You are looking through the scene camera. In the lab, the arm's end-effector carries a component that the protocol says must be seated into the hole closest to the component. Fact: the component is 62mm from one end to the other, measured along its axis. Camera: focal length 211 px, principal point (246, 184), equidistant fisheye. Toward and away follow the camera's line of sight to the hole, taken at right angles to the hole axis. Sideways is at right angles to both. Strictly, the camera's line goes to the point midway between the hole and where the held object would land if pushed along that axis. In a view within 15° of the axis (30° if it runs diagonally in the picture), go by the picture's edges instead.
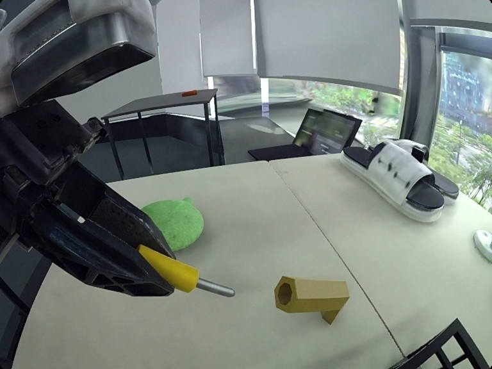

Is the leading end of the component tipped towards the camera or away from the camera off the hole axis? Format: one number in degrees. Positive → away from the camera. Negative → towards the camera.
+11

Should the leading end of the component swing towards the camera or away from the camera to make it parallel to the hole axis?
Towards

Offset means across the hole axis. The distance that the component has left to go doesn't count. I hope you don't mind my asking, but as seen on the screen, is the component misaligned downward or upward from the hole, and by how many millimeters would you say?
Downward, 3 mm

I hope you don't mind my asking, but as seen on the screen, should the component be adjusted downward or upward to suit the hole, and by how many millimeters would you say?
Upward, 3 mm

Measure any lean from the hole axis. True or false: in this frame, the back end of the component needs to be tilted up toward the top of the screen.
False

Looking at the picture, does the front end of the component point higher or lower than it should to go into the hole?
lower

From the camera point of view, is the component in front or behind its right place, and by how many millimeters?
Behind, 4 mm

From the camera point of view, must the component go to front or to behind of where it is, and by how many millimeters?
To front, 4 mm

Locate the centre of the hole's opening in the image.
(284, 293)

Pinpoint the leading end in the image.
(233, 293)

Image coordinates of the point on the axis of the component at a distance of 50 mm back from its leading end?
(155, 266)

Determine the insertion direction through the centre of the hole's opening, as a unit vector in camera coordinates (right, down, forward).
[0.89, 0.30, 0.34]

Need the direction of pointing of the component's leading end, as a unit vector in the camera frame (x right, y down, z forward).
[0.76, 0.49, 0.42]

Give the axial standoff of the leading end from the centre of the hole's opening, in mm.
35 mm

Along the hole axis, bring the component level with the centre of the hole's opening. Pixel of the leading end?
(281, 297)

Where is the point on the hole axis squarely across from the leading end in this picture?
(236, 289)
